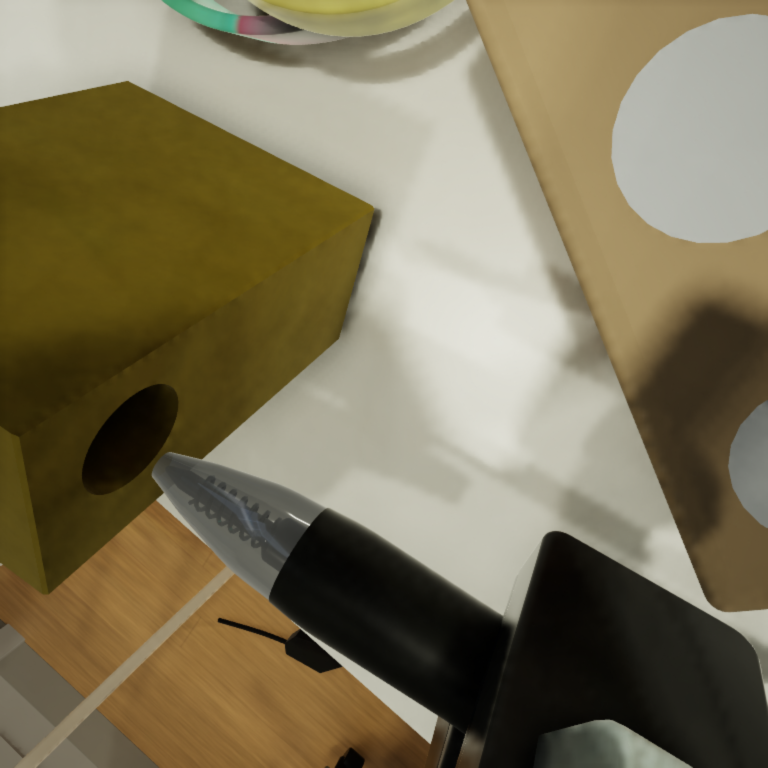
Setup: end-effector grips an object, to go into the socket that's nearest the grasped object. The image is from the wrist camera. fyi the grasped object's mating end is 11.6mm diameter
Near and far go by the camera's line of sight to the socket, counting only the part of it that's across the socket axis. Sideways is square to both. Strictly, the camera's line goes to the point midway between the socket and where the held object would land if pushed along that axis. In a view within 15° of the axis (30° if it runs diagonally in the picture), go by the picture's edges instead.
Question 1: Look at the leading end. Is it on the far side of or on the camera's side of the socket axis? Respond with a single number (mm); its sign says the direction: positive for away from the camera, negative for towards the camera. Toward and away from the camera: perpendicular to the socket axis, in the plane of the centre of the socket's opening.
2.1

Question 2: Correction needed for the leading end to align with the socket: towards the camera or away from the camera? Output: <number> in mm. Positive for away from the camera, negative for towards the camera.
-2.1

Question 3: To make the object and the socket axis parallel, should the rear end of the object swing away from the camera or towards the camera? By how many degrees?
towards, 1.2 deg

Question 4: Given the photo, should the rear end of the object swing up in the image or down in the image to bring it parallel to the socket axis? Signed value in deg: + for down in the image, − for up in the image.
0.5
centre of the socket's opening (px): x=133, y=439
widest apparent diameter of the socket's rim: 134 px
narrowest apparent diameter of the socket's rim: 61 px
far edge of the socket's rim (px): x=156, y=455
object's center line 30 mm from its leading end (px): x=403, y=620
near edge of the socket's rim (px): x=105, y=421
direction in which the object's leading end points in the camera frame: [-0.85, -0.49, 0.18]
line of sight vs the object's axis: 67.1 deg

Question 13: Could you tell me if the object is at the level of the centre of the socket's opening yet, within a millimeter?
no
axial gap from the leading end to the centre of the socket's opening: 3.4 mm
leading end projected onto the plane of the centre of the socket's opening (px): x=137, y=448
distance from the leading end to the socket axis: 2.1 mm
